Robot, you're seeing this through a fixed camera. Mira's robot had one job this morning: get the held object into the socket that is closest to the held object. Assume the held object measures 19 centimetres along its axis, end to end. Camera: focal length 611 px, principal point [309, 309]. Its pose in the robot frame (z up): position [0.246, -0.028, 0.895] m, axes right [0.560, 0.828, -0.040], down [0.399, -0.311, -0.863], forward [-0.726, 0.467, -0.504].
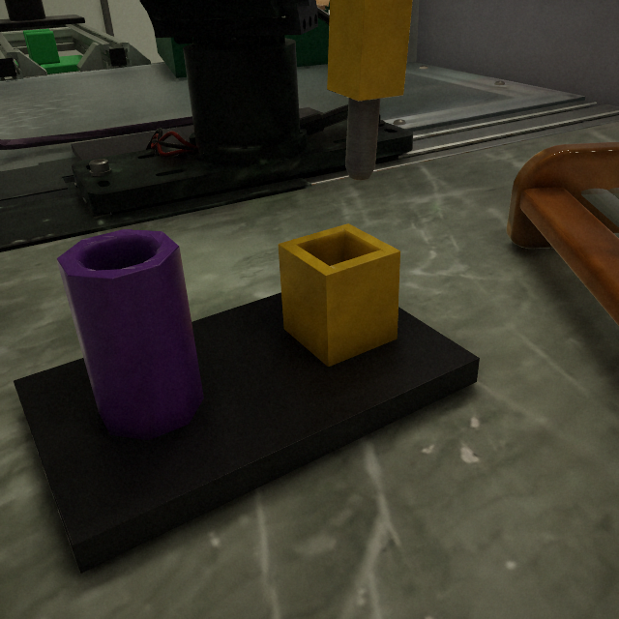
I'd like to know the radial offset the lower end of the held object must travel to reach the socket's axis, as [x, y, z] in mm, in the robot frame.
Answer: [-5.6, -3.6, 0.0]
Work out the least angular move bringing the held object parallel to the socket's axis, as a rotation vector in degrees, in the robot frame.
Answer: [2, -3, 0]
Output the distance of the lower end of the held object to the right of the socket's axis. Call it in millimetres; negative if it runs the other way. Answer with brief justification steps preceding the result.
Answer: Bottom at [359, 177], socket at [338, 246]
Gap along the axis ≈ 21.7 mm
Pushed straight in, it lands at [359, 250]
Its miss has a component of 21.5 px right
Scale that way ≈ 3.45 px/mm
Offset = 21.5 / 3.45 = 6.2 mm
=> 6.2
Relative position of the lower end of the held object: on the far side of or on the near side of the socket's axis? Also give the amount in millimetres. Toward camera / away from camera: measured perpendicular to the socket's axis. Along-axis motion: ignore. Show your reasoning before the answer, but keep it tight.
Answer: Bottom at [359, 177], socket at [338, 246]
Gap along the axis ≈ 21.7 mm
Pushed straight in, it lands at [359, 250]
Its miss has a component of 3.4 px to the near side
Scale that way ≈ 1.45 px/mm
Offset = 3.4 / 1.45 = 2.3 mm
=> 2.3 mm to the near side
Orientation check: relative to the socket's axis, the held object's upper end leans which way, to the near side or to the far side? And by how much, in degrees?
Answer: 1 degree to the near side
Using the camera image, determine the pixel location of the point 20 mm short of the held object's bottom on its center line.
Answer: [364, 100]
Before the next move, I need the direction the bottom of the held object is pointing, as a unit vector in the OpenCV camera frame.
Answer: [-0.02, 0.85, 0.53]
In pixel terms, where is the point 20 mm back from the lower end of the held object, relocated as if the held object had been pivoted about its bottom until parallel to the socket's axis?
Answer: [359, 100]
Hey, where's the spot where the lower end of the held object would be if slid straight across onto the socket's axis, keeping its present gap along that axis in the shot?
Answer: [336, 174]
